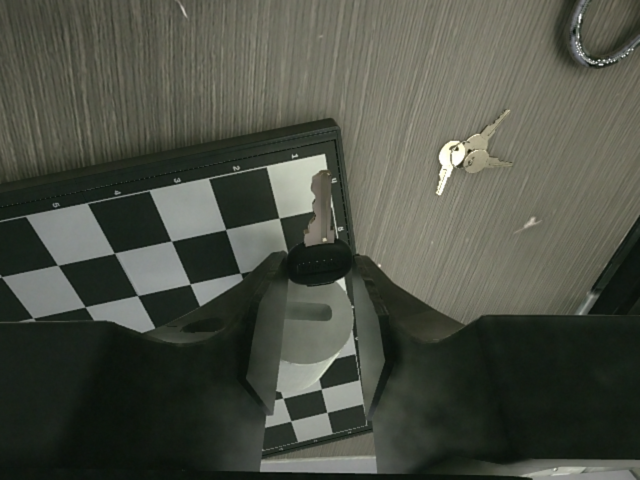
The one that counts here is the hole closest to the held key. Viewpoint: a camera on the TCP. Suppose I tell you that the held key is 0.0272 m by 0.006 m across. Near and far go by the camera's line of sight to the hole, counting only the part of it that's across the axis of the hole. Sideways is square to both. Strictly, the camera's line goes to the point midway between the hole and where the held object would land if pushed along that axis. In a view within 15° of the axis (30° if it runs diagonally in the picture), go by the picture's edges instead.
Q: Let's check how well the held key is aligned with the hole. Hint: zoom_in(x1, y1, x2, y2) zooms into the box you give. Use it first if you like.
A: zoom_in(200, 120, 440, 360)
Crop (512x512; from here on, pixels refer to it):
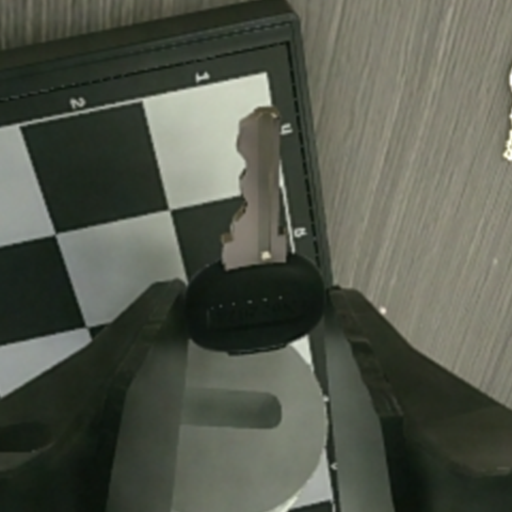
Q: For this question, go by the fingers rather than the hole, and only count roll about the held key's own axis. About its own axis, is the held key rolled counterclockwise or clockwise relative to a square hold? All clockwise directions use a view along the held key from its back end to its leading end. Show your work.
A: Across its leading end, its midline runs from (213, 348) to (295, 337)
Square in the fingers, that would run from (213, 342) to (295, 343)
So it's rolled about 9° counterclockwise
So: counterclockwise
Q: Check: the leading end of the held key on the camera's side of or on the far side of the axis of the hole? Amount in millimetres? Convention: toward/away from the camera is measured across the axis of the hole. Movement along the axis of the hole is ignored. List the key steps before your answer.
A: Leading end at (254, 342), hole at (217, 407)
Gap along the axis ≈ 30.4 mm
Pushed straight in, it lands at (225, 407)
Its miss has a component of 3.5 px away from the camera
Scale that way ≈ 3.87 px/mm
Offset = 3.5 / 3.87 = 0.9 mm
So: far side, 0.9 mm
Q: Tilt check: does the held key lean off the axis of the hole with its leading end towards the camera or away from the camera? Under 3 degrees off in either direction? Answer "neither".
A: away
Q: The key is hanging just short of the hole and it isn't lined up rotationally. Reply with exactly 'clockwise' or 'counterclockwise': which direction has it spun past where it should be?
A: counterclockwise
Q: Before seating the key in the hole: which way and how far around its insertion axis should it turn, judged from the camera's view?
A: clockwise 7°
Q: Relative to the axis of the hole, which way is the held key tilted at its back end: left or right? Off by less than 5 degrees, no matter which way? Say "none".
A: left
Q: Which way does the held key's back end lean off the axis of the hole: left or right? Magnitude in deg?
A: left, 12 degrees
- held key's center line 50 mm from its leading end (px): (254, 178)
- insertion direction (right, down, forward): [-0.23, 0.58, 0.78]
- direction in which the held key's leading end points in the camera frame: [0.00, 0.59, 0.81]
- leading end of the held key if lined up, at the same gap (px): (246, 343)
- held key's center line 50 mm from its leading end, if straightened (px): (327, 181)
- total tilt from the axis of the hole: 13 degrees
